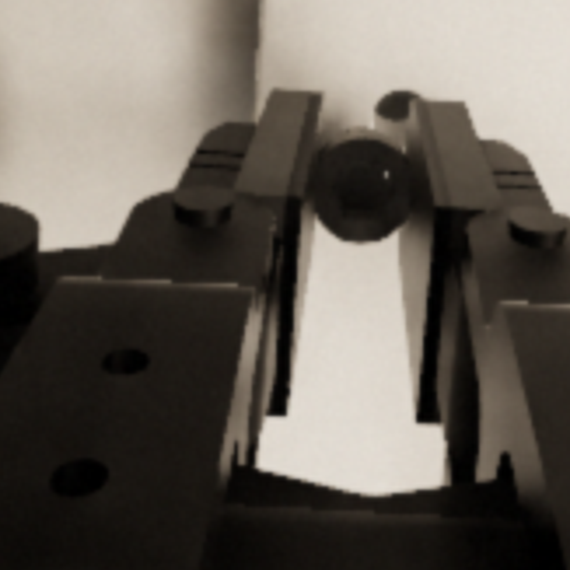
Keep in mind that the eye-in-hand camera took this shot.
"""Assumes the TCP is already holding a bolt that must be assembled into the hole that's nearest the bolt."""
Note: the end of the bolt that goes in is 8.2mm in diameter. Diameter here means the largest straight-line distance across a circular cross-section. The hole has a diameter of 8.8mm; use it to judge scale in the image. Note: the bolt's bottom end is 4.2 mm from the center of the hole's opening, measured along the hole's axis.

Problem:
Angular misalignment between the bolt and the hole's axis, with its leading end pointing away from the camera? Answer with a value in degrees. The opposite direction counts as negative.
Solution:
9.7
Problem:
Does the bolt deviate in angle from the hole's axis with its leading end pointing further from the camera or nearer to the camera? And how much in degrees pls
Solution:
further, 9.7°
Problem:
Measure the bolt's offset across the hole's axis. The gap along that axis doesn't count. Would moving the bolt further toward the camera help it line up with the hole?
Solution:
Yes
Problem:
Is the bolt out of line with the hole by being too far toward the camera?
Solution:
No
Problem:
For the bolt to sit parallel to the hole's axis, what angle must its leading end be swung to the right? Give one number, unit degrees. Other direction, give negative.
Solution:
1.5
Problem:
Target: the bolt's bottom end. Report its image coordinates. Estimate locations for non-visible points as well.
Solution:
[357, 153]
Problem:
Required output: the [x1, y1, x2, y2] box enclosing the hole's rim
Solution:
[372, 91, 430, 147]
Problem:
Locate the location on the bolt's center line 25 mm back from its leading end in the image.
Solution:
[362, 185]
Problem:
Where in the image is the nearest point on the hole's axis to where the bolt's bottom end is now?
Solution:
[403, 127]
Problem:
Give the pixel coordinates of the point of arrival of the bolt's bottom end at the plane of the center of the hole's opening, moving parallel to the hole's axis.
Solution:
[357, 144]
